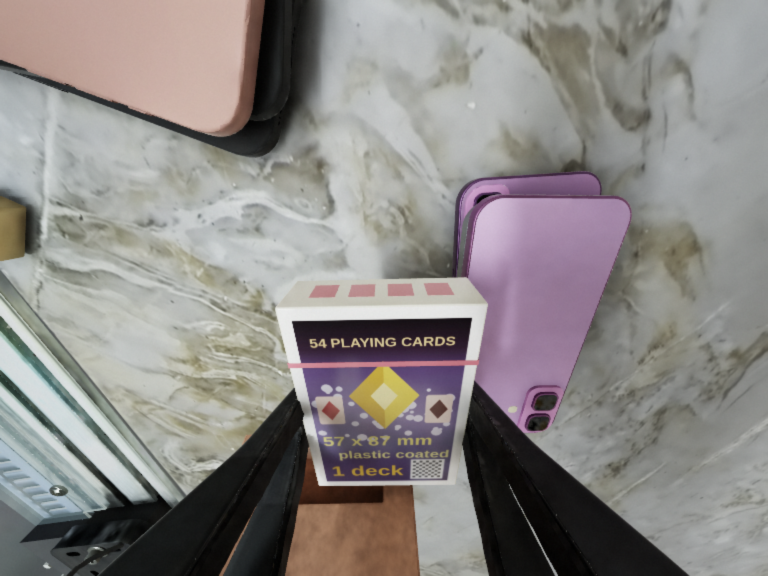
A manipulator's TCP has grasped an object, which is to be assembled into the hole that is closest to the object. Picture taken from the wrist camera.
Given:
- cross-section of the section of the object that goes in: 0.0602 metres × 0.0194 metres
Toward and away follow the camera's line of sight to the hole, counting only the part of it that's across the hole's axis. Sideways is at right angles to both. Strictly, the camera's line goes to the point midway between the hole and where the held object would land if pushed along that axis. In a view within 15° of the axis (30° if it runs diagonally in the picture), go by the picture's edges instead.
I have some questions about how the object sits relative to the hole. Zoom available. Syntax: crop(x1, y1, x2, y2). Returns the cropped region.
crop(200, 130, 640, 570)
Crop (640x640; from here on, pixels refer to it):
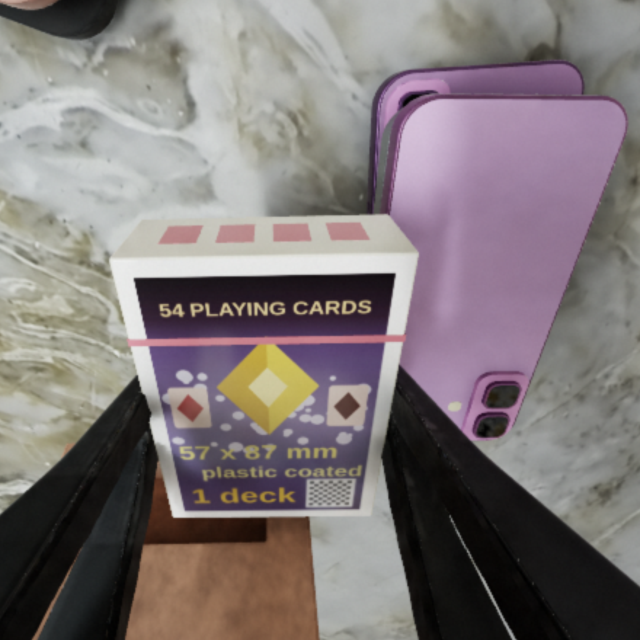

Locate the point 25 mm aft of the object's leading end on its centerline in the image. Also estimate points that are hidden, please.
[270, 432]

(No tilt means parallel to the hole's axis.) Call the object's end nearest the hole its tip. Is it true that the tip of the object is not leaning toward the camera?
No

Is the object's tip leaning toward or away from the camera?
It's leaning toward the camera.

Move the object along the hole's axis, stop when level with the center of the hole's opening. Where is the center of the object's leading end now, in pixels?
[272, 495]

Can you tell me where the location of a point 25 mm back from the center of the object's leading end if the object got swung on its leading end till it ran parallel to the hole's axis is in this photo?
[270, 455]

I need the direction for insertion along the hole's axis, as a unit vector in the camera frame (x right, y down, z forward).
[0.02, 0.77, 0.64]

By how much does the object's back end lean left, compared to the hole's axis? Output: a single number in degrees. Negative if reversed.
-6

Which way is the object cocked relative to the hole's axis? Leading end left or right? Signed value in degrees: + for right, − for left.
-6

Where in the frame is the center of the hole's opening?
[173, 497]

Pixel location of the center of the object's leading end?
[271, 483]

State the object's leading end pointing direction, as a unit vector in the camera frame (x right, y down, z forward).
[0.02, 0.91, 0.42]

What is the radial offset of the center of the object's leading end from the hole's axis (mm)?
34.8
